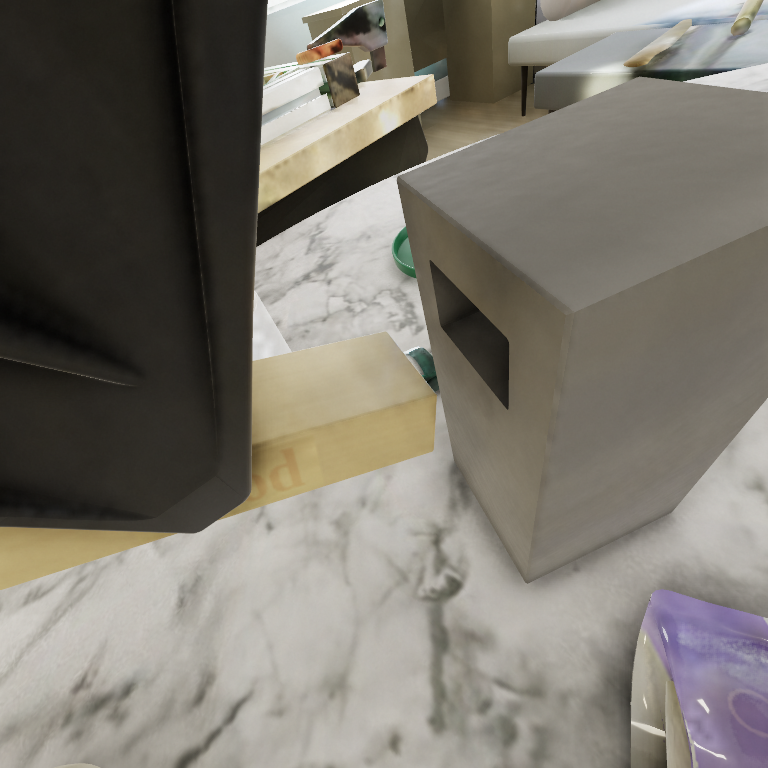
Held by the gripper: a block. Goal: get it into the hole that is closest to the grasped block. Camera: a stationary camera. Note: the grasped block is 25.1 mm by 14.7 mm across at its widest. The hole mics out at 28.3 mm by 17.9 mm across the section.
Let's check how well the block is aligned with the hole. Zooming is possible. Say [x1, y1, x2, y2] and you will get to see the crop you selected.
[190, 150, 570, 530]
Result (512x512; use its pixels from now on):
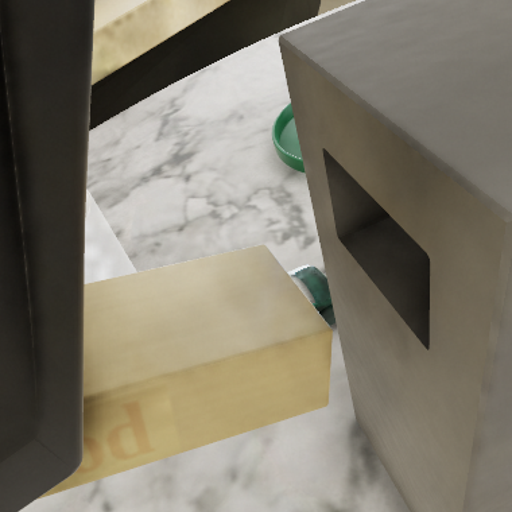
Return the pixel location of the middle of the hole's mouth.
(373, 244)
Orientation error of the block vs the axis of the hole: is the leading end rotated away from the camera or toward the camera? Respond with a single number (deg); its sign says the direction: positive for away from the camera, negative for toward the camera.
11
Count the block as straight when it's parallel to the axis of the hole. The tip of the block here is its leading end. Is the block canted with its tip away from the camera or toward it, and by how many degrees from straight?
Tip away from the camera, 11°
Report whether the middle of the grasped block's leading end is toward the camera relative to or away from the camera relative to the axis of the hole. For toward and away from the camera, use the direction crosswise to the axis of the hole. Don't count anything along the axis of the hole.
Away
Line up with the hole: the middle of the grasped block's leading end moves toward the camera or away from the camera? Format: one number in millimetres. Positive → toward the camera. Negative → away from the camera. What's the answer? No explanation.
8
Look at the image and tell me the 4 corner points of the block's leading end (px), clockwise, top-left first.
(265, 241), (334, 329), (330, 407), (268, 312)
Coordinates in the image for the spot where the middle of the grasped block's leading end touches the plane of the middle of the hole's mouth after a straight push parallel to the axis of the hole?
(372, 284)
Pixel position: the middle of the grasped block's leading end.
(295, 319)
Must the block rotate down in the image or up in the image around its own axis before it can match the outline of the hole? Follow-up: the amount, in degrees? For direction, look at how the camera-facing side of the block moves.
Down, 7°
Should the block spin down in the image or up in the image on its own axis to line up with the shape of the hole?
Down
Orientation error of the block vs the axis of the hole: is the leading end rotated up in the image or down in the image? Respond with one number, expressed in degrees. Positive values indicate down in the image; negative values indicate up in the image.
9
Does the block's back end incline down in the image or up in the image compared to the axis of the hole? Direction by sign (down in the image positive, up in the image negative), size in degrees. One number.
-9
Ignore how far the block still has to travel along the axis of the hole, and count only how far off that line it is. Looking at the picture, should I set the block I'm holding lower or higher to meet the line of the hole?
higher
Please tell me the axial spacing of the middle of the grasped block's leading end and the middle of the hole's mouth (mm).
13 mm
